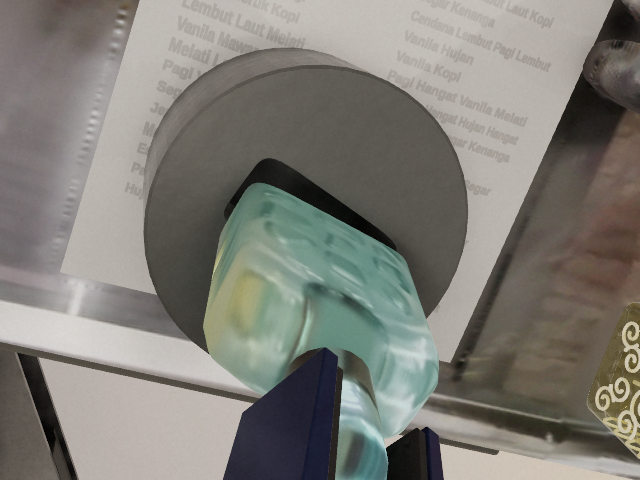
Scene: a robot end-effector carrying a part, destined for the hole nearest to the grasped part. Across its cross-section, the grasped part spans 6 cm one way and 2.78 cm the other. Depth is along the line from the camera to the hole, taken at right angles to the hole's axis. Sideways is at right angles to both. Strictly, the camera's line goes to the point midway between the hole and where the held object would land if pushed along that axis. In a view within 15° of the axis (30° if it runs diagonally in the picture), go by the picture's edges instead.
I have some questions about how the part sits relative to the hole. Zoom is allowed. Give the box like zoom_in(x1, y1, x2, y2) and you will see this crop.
zoom_in(150, 70, 470, 390)
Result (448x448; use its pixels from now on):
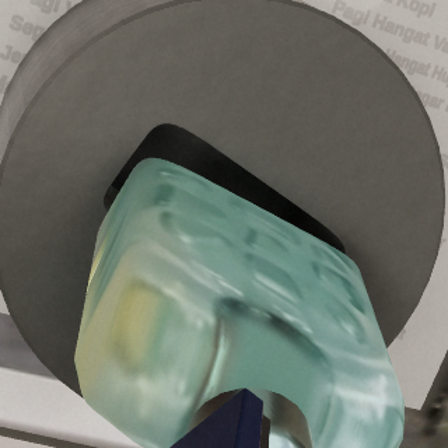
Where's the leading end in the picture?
(230, 253)
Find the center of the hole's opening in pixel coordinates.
(228, 228)
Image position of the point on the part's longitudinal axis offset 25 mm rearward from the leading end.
(234, 301)
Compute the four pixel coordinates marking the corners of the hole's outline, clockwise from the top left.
(164, 111), (355, 247), (286, 334), (92, 208)
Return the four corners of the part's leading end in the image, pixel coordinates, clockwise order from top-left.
(146, 145), (367, 263), (306, 351), (90, 242)
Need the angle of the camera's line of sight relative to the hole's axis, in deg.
22
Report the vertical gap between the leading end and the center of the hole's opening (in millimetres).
12
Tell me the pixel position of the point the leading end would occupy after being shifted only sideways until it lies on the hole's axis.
(238, 244)
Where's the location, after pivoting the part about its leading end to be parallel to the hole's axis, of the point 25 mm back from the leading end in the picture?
(254, 293)
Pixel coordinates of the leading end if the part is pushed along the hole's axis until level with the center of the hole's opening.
(220, 237)
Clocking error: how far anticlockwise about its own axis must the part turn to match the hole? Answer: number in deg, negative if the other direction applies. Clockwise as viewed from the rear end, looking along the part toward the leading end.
-8
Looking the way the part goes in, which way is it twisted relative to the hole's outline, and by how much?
Counterclockwise, 8°
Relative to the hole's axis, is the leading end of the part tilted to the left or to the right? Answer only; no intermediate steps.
right
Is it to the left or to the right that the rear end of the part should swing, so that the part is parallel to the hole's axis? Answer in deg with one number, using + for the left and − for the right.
-10
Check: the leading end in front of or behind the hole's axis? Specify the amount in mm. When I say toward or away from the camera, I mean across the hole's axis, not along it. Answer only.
1 mm behind
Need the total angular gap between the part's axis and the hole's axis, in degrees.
10
